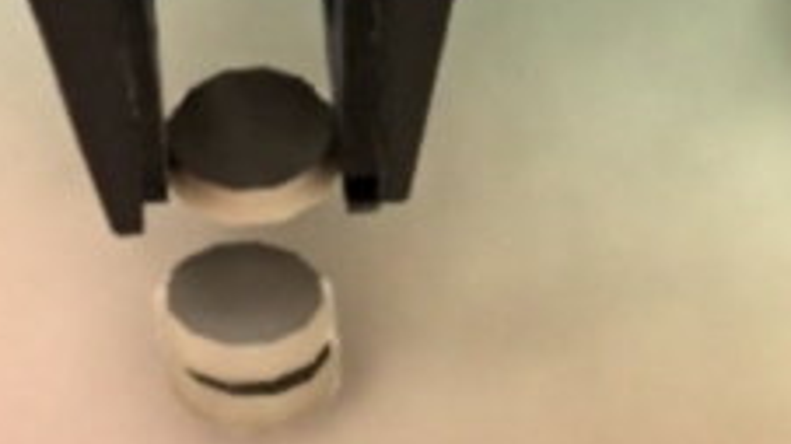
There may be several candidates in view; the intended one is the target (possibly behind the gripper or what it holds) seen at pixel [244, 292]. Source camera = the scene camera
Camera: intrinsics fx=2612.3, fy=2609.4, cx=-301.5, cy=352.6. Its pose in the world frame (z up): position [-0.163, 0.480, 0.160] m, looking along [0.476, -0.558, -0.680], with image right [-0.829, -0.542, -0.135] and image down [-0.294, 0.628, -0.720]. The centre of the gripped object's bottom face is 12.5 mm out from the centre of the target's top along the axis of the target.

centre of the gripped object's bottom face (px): (252, 160)
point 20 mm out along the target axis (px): (245, 122)
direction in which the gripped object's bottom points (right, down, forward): [0.21, 0.57, 0.79]
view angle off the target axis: 47°
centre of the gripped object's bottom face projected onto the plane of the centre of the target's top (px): (250, 264)

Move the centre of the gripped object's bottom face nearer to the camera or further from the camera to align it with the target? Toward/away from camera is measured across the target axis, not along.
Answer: nearer

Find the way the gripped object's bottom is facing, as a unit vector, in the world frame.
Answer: [0.04, -0.20, -0.98]

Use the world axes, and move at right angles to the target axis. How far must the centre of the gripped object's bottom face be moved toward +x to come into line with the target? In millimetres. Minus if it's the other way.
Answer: -1.1

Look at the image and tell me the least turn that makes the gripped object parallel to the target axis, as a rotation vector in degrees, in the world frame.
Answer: [11, 2, 0]

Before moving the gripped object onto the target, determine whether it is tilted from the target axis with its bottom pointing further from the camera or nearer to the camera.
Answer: further

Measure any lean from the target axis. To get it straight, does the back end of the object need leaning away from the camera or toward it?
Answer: Away from the camera
